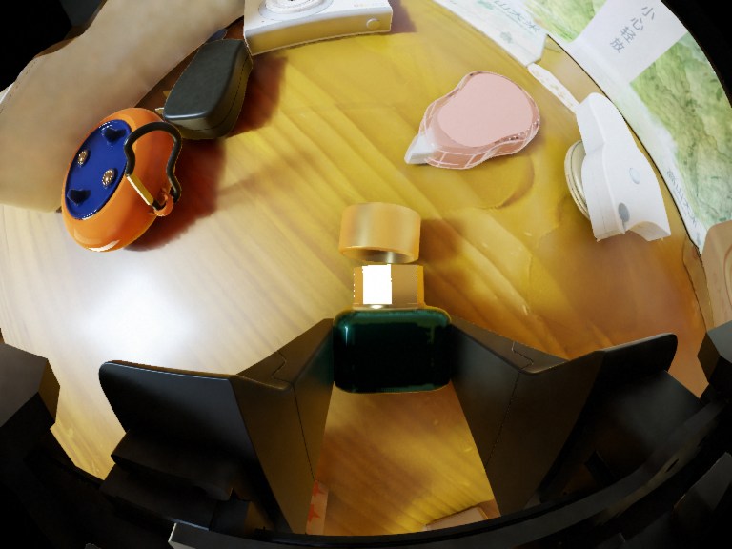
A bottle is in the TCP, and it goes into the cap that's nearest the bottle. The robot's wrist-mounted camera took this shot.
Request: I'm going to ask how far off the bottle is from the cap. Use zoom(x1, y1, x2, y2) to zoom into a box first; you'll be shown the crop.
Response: zoom(320, 200, 510, 390)
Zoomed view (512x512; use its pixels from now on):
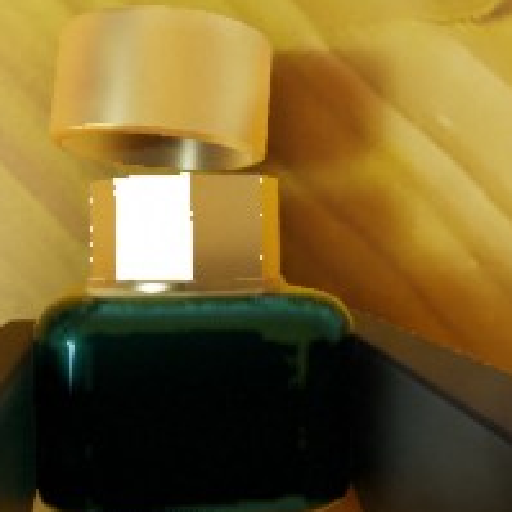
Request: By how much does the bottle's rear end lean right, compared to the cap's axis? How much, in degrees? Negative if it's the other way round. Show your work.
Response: Leading end at (184, 177)
30 mm back along its center line: (186, 397)
If it were straight, that would be at (163, 398)
The difference has a component of 22.8 px right
At about 7.39 px/mm, that's 22.8 / 7.39 = 3.1 mm
Its rear end leans asin(3.1 / 30) = 6° that way, so its leading end points left
Answer: 6
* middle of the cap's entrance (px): (156, 152)
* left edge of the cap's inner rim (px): (61, 144)
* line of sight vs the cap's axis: 80°
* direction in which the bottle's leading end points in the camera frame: [-0.01, -1.00, 0.06]
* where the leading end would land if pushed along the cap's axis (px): (186, 151)
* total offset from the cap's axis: 5.4 mm
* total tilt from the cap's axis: 7°
